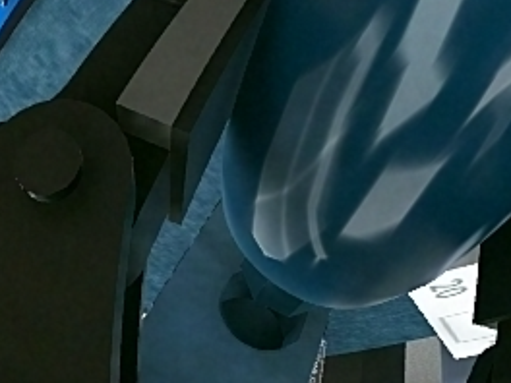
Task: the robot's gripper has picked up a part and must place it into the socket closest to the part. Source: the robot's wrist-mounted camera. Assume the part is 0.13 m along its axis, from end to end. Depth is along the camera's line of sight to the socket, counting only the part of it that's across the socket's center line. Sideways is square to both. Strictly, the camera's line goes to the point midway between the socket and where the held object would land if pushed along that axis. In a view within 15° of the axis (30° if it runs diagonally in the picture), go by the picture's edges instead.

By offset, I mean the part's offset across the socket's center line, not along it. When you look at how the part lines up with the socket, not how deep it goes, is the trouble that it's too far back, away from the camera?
Yes
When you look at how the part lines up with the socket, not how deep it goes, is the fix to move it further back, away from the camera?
No
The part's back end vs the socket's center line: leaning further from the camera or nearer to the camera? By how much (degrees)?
nearer, 8°
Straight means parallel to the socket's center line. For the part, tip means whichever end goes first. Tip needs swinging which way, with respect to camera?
Toward the camera.
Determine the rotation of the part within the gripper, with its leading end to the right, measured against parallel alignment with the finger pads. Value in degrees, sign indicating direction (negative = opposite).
0
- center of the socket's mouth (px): (264, 307)
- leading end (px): (286, 272)
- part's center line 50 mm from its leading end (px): (390, 126)
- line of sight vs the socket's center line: 32°
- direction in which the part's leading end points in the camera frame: [-0.37, 0.58, 0.72]
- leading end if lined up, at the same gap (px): (281, 284)
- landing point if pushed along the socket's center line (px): (269, 296)
